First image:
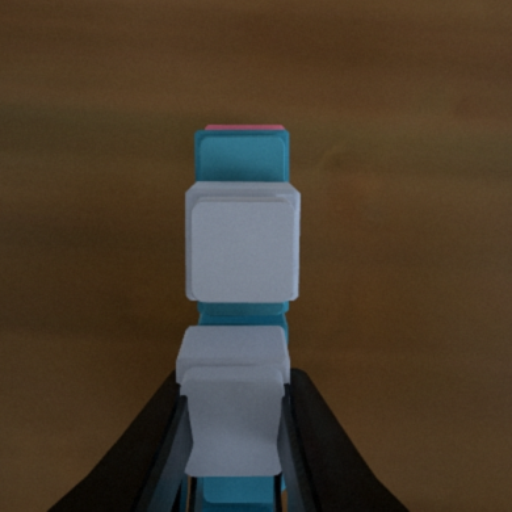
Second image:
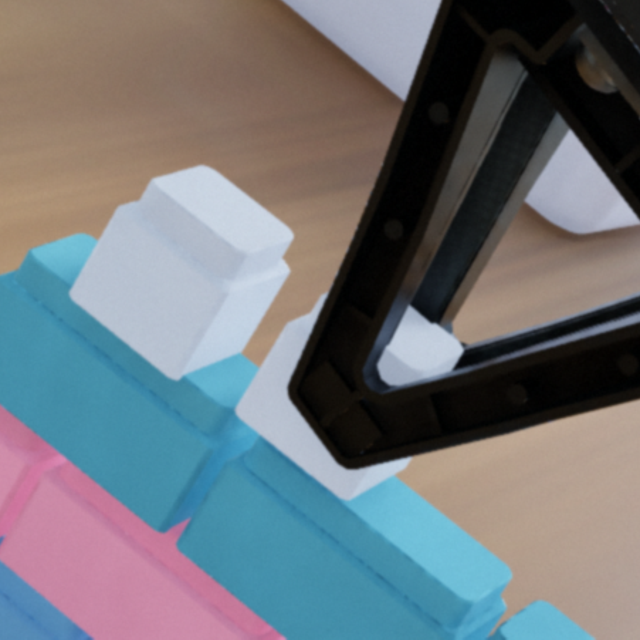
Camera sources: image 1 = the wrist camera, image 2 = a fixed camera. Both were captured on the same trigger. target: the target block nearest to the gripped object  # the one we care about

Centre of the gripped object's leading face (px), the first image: (235, 371)
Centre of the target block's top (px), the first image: (242, 423)
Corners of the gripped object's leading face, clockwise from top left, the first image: (186, 325), (283, 325), (283, 416), (188, 417)
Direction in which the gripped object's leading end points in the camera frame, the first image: [0.00, -0.12, 0.99]
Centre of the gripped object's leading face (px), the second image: (319, 441)
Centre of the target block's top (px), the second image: (387, 503)
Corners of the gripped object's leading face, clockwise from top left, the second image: (230, 412), (296, 381), (406, 468), (345, 503)
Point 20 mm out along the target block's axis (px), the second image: (461, 389)
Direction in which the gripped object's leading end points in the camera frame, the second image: [-0.48, 0.78, 0.40]
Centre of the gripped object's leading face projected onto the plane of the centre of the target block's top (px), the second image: (313, 451)
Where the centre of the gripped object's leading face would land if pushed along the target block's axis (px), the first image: (235, 367)

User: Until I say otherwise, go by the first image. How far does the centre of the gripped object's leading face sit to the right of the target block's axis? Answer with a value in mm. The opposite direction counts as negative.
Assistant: -1.6

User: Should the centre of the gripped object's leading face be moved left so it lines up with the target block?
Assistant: No

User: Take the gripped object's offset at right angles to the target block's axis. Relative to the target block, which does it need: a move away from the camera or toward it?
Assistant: away
